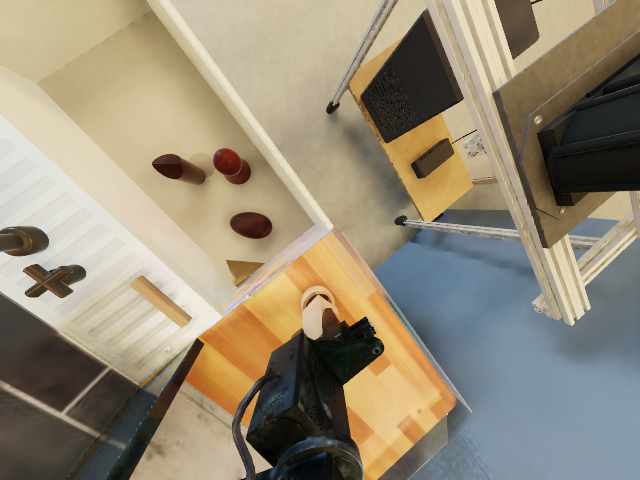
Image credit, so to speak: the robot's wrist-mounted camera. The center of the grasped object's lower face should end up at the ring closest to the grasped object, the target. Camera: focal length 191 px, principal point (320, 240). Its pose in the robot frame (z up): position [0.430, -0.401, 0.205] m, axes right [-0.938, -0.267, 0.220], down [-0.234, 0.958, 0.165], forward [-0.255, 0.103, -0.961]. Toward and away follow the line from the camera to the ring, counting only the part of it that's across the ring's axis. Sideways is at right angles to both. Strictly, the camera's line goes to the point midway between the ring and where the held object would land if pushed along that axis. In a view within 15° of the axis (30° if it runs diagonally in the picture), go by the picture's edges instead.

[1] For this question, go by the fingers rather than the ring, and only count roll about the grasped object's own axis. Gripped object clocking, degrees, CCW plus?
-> +13°

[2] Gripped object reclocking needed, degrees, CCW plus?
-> -13°

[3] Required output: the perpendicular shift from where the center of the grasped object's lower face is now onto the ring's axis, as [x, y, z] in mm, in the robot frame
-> [-0.8, -0.2, 0.0]

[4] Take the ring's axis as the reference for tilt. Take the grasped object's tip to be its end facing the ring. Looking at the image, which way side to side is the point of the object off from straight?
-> Right

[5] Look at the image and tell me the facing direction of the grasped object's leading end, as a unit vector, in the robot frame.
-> [-0.07, -0.15, -0.99]

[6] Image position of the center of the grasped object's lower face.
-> (319, 309)

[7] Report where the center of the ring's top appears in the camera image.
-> (319, 306)

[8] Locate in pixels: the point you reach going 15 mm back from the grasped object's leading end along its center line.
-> (321, 318)

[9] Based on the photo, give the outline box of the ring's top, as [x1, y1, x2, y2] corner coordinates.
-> [302, 290, 334, 321]

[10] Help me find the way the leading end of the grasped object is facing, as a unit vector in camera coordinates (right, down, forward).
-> [-0.11, -0.29, 0.95]

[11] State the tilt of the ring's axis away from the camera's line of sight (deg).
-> 31 degrees

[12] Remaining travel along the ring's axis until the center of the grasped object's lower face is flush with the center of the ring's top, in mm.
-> 8 mm

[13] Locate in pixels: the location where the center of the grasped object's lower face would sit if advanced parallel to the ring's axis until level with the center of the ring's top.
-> (318, 306)

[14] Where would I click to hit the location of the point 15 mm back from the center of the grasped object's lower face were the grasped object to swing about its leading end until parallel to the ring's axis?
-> (322, 316)
